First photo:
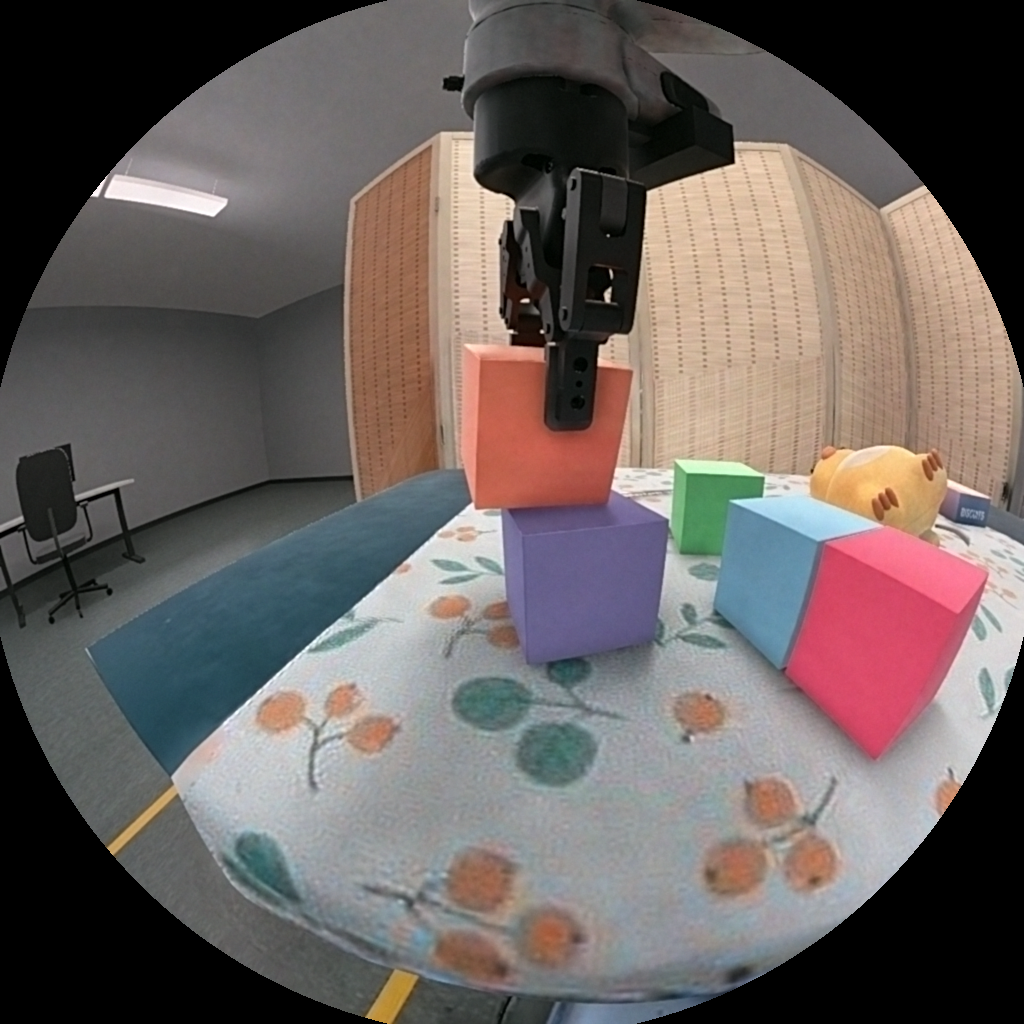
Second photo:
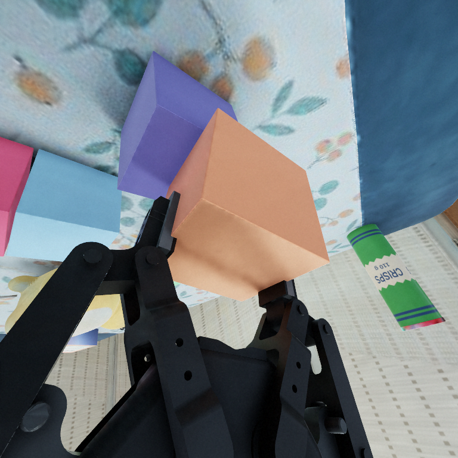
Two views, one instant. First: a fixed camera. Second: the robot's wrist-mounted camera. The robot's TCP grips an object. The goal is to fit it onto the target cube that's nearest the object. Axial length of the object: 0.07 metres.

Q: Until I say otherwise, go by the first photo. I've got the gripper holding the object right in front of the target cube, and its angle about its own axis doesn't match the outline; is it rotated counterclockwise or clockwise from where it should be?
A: It's rotated 4° counterclockwise from where it should be.

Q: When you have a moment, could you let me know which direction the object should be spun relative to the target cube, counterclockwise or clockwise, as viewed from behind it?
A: Clockwise

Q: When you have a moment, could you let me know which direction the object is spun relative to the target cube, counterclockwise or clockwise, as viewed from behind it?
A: Counterclockwise

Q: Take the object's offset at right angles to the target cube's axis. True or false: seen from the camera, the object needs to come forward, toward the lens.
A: True

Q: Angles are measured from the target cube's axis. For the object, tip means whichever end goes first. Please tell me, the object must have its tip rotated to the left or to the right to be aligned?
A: To the right.

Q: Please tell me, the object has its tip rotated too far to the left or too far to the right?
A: Too far to the left.

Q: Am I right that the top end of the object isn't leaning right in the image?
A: No

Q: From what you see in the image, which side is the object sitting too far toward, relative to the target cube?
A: The left

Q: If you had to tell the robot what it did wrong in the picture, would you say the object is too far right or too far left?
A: I'd say it's too far left.

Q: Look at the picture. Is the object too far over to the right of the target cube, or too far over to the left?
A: left

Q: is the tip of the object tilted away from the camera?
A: yes

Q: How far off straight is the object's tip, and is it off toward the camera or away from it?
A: 14°, away from the camera

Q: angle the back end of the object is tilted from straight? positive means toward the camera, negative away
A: +14°
